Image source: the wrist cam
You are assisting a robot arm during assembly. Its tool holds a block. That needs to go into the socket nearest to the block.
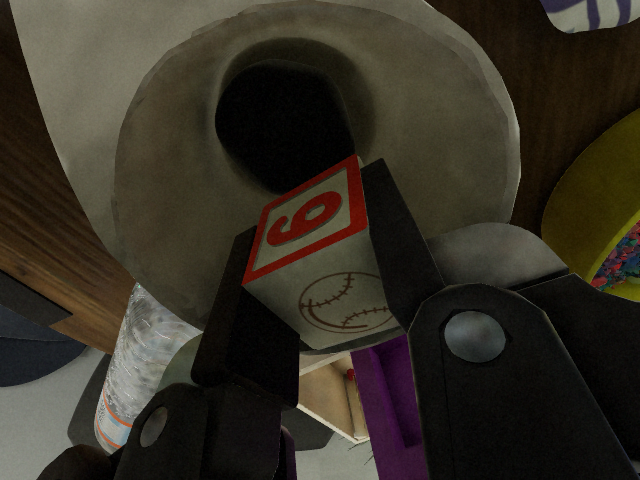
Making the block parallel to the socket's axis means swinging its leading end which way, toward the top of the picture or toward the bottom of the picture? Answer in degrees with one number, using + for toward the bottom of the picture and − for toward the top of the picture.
0.3
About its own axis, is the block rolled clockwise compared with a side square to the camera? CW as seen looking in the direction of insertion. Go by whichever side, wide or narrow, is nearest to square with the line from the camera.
yes
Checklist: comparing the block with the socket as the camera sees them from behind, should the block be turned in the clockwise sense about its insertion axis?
No
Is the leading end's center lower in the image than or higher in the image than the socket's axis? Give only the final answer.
higher
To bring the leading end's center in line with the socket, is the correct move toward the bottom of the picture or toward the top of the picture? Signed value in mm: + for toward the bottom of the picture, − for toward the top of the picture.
8.2
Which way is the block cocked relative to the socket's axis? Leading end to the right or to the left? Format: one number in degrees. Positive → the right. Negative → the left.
0.8
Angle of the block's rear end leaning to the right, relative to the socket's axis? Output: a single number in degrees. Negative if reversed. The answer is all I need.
-0.8
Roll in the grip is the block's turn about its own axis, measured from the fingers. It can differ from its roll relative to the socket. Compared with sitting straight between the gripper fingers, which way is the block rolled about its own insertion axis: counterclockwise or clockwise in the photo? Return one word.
clockwise
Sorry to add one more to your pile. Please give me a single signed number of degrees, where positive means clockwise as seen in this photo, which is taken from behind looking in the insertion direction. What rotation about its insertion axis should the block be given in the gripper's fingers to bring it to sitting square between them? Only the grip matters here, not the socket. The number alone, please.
-2.1
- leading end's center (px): x=361, y=288
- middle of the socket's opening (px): x=426, y=370
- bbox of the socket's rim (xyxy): [365, 306, 518, 451]
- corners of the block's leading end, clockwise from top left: x=317, y=269, x=401, y=233, x=428, y=317, x=315, y=351
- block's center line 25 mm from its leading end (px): x=311, y=228
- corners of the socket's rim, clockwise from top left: x=365, y=345, x=451, y=306, x=518, y=408, x=396, y=451
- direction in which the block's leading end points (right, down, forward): [0.54, 0.64, 0.54]
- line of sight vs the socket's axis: 25.1°
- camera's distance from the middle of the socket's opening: 10.6 cm
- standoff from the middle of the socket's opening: 39.9 mm
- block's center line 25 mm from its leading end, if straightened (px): x=313, y=227
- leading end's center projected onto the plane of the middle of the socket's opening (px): x=410, y=350
